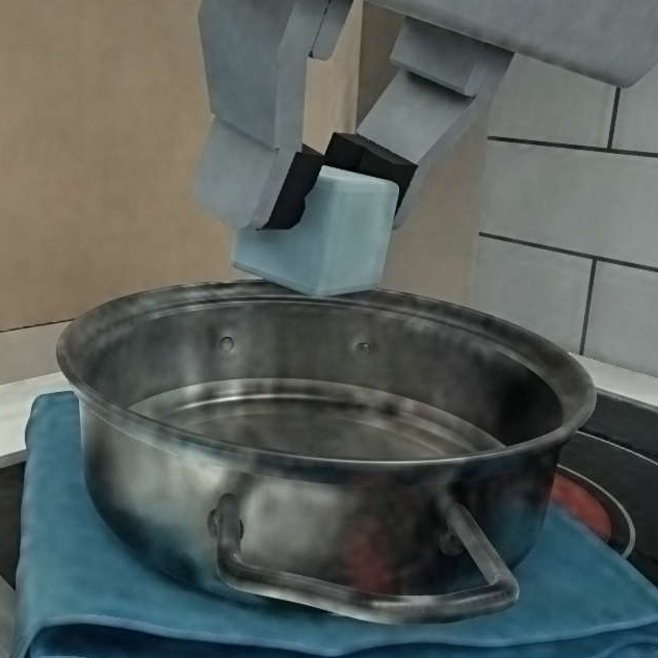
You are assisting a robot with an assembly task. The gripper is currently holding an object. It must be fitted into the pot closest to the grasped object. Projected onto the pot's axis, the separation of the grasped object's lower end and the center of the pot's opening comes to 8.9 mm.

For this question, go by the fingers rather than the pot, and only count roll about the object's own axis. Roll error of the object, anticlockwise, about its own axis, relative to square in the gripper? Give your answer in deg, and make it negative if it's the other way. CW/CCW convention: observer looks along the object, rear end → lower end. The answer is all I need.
3

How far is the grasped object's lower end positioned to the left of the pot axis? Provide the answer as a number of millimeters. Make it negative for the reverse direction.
3.5

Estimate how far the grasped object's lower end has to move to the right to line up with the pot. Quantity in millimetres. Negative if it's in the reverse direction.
3.5

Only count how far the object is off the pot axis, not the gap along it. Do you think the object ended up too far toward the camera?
No

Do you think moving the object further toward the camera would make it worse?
No
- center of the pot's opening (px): (317, 346)
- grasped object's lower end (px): (303, 279)
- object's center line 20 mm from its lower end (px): (321, 187)
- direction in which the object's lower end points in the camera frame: [-0.16, 0.96, 0.22]
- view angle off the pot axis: 71°
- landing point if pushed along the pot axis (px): (301, 318)
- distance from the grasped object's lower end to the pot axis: 18.3 mm
